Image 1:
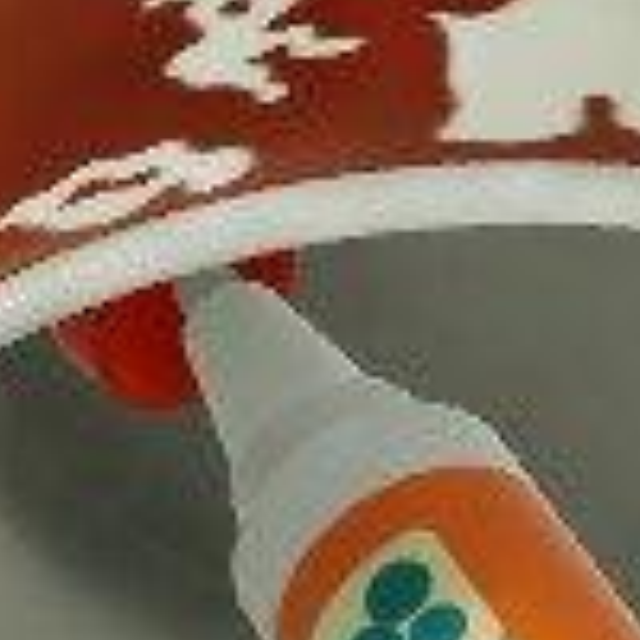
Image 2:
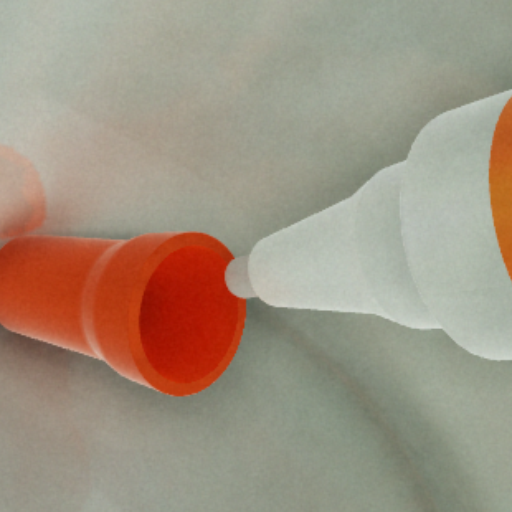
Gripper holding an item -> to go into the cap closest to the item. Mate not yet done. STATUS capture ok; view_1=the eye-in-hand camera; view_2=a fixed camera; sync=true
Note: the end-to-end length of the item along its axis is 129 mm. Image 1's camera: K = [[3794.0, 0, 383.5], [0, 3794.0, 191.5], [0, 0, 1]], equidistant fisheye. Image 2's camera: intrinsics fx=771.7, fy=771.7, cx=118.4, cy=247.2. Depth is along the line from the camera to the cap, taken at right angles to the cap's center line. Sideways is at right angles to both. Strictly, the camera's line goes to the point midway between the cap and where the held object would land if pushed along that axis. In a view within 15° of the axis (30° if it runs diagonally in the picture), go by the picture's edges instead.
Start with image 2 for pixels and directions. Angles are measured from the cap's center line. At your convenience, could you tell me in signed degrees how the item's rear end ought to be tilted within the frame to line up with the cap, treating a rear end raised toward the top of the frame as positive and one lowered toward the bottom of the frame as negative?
-12°

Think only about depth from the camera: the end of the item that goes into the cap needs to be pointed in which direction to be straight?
Toward the camera

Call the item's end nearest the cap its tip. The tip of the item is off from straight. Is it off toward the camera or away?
away

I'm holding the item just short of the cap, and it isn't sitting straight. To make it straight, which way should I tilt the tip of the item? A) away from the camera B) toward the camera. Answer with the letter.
B

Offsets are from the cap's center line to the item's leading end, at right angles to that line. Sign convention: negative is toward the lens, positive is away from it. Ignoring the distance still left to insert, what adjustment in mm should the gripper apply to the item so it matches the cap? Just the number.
-2.4

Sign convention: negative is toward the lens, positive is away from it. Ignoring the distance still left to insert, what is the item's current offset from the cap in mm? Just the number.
2.4

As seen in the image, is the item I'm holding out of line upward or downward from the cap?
upward

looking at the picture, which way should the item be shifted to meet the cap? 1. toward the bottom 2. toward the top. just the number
1
